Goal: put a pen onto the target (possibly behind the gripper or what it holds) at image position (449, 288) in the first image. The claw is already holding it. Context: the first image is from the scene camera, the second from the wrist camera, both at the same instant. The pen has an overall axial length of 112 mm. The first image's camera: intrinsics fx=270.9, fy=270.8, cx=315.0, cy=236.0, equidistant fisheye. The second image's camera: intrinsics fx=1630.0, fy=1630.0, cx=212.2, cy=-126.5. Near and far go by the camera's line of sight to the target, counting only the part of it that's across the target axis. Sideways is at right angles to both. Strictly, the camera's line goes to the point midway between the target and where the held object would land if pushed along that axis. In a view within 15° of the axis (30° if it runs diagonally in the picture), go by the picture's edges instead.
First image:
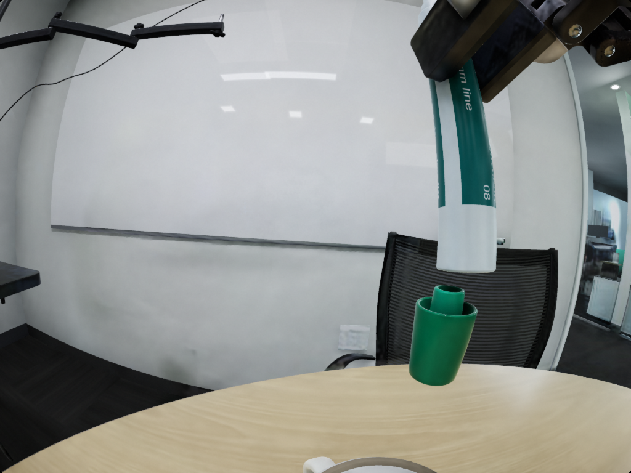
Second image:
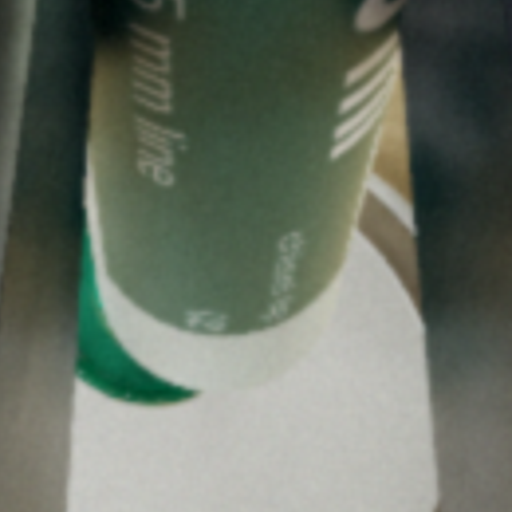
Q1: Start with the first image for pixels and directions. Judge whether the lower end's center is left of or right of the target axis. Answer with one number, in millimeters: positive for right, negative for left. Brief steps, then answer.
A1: Lower end at (465, 270), target at (449, 288)
Gap along the axis ≈ 5.3 mm
Pushed straight on, it lands at (463, 287)
Its miss has a component of 13.1 px right
Scale that way ≈ 3.28 px/mm
Offset = 13.1 / 3.28 = 4.0 mm
Answer: +4.0
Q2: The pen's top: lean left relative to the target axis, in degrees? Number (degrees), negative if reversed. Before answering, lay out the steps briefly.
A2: Lower end at (465, 270)
50 mm back along its center line: (458, 110)
If it were straight, that would be at (470, 105)
The difference has a component of 12.8 px left
At about 3.06 px/mm, that's 12.8 / 3.06 = 4.2 mm
Its top leans asin(4.2 / 50) = 5° that way, so its lower end points right
Answer: +5
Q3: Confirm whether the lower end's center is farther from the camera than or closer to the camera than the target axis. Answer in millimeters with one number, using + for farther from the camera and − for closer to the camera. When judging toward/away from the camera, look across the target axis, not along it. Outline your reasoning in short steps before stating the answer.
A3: Lower end at (465, 270), target at (449, 288)
Gap along the axis ≈ 5.3 mm
Pushed straight on, it lands at (463, 287)
Its miss has a component of 2.7 px farther from the camera
Scale that way ≈ 0.76 px/mm
Offset = 2.7 / 0.76 = 3.6 mm
Answer: +3.6
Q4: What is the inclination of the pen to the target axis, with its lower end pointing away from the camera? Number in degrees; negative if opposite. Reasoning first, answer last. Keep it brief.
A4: If it were straight, the pen would be seen about 81° from end-on
It's seen about 85° from end-on
Its top leans 85 - 81 = 4° farther from the camera, so its lower end points closer to the camera
Answer: -4
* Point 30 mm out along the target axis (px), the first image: (459, 182)
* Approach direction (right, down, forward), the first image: [-0.06, 0.99, 0.08]
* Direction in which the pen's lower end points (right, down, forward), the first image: [-0.03, 1.00, -0.02]
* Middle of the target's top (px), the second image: (149, 274)
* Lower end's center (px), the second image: (218, 270)
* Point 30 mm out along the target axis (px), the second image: (138, 200)
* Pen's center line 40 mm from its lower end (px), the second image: (228, 74)
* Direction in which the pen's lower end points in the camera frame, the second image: [-0.01, 0.48, 0.88]
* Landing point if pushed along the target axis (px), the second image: (216, 281)
